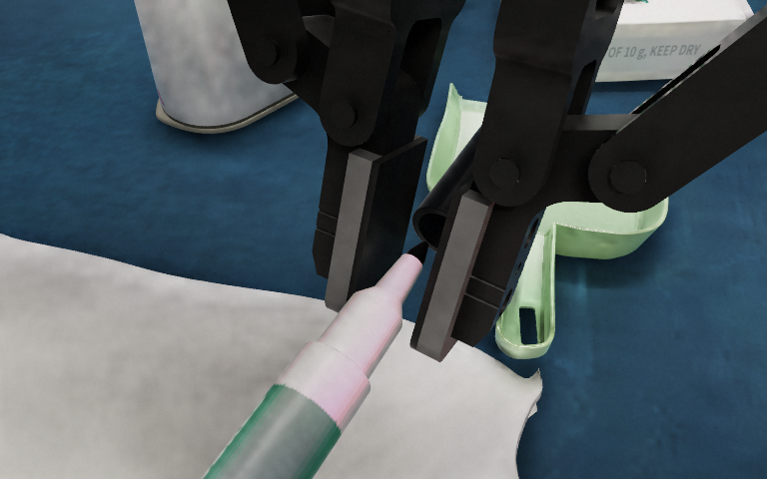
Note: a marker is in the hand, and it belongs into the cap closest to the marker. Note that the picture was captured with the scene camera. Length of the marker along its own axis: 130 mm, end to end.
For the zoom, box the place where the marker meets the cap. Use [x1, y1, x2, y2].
[340, 130, 570, 360]
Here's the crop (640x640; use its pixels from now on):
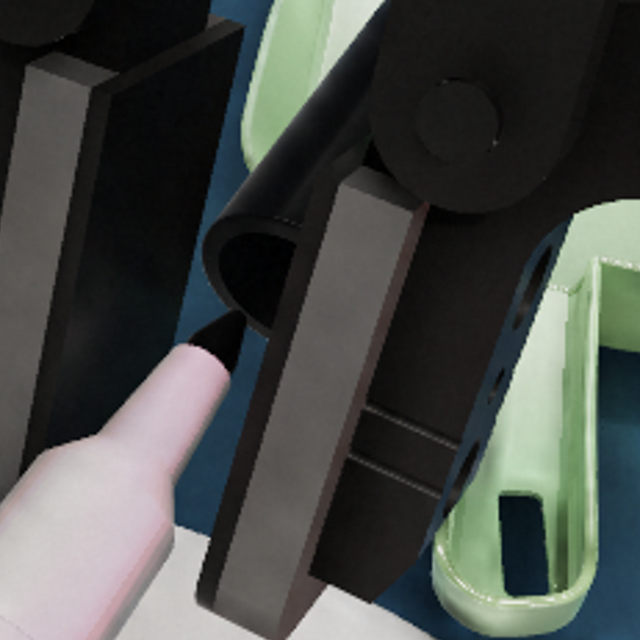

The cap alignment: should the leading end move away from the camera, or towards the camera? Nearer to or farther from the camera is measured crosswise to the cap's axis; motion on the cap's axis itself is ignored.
Away
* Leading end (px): [238, 316]
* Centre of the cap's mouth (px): [284, 289]
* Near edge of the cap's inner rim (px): [310, 251]
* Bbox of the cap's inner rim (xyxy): [218, 232, 353, 343]
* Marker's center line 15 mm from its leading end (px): [139, 455]
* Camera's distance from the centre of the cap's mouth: 14.5 cm
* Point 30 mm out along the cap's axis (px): [98, 568]
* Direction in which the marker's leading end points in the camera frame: [0.51, -0.67, 0.54]
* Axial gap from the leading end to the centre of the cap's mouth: 8.8 mm
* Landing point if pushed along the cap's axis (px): [290, 240]
